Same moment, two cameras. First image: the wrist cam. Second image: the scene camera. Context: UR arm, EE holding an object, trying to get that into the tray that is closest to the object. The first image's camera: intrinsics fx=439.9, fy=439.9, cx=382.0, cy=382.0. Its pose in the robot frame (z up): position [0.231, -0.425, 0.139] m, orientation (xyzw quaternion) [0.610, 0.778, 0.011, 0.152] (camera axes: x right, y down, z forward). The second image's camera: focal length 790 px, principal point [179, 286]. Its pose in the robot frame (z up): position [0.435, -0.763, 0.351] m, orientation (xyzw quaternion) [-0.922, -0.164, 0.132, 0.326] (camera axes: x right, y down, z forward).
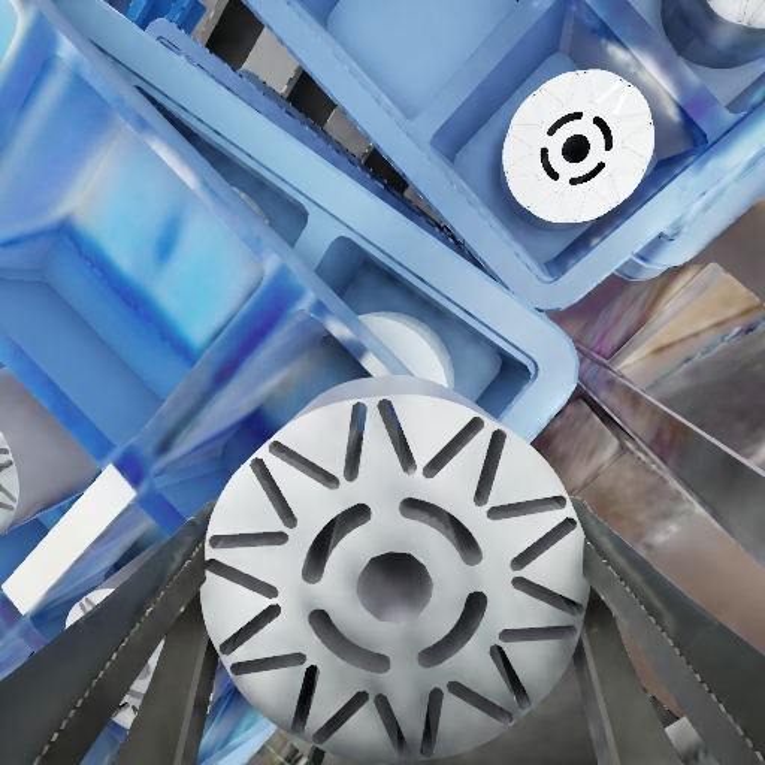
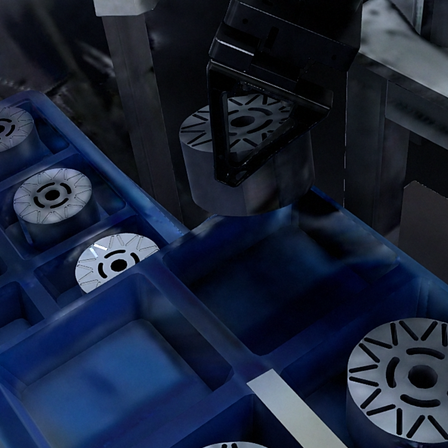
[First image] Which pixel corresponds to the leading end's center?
[391, 505]

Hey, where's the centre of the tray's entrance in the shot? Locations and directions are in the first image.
[316, 502]

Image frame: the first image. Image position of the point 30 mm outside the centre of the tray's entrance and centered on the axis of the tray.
[281, 547]

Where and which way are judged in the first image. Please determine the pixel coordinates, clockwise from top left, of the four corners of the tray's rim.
[300, 300], [524, 531], [330, 670], [145, 478]

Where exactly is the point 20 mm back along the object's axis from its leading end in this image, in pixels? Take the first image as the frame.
[392, 538]

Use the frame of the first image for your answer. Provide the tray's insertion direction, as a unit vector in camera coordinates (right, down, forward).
[0.22, -0.20, 0.95]

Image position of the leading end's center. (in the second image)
[252, 183]

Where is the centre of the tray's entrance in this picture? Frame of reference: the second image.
[277, 259]

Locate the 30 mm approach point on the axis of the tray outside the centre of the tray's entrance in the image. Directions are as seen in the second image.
[275, 224]

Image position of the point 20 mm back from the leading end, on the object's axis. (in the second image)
[248, 153]

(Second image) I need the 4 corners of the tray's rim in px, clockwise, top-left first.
[157, 258], [293, 175], [406, 260], [259, 360]

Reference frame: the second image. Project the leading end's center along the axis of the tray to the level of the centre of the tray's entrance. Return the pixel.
[256, 217]

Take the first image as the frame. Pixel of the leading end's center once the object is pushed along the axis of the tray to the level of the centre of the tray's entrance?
[408, 466]

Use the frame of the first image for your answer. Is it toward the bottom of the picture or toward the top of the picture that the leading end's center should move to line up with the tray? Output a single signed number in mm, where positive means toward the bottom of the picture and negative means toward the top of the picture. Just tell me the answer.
17.4

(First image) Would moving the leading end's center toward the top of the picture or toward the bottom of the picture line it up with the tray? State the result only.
down

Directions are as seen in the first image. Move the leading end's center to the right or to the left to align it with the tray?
left

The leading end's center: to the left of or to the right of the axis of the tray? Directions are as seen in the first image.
right

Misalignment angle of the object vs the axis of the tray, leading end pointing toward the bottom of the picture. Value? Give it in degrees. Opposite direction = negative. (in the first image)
6

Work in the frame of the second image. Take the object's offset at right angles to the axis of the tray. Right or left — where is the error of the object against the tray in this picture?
Left

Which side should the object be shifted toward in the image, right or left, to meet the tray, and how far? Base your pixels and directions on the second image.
Right, 11.4 mm
